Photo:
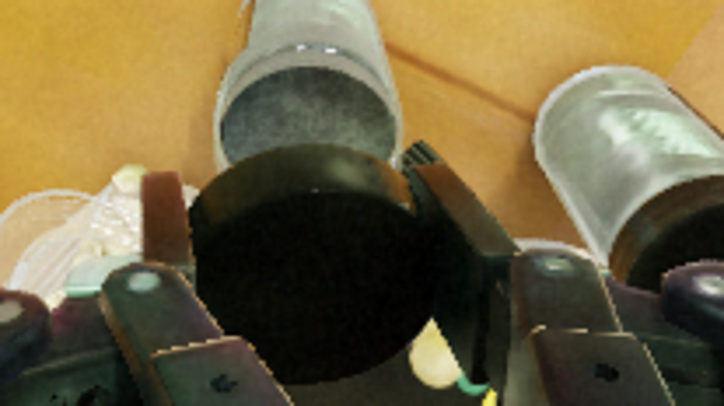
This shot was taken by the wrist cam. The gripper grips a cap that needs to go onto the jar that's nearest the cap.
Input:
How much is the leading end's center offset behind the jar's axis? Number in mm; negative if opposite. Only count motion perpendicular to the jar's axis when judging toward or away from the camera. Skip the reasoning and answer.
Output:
3
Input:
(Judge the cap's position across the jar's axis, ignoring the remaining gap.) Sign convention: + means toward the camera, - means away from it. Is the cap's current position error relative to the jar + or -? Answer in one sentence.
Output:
The error is -.
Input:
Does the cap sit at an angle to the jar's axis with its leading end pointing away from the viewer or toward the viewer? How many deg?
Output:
12° toward
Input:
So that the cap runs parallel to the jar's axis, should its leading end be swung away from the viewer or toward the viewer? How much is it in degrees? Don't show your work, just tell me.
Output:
12° away
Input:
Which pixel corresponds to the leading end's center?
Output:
(300, 245)
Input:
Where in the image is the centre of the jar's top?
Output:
(307, 139)
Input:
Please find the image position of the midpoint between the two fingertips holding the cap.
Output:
(293, 214)
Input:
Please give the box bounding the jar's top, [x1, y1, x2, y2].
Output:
[225, 60, 392, 213]
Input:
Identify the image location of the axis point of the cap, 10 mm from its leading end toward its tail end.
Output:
(309, 283)
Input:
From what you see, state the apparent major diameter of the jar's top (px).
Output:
169
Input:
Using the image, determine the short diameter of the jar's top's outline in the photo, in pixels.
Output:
152
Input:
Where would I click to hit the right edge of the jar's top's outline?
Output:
(394, 139)
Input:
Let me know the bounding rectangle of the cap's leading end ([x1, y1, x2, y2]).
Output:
[176, 142, 425, 334]
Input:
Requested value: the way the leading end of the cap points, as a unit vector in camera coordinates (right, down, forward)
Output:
[-0.03, -0.52, 0.85]
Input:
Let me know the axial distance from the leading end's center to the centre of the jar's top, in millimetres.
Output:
41
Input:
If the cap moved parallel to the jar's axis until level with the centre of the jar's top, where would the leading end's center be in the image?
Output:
(300, 153)
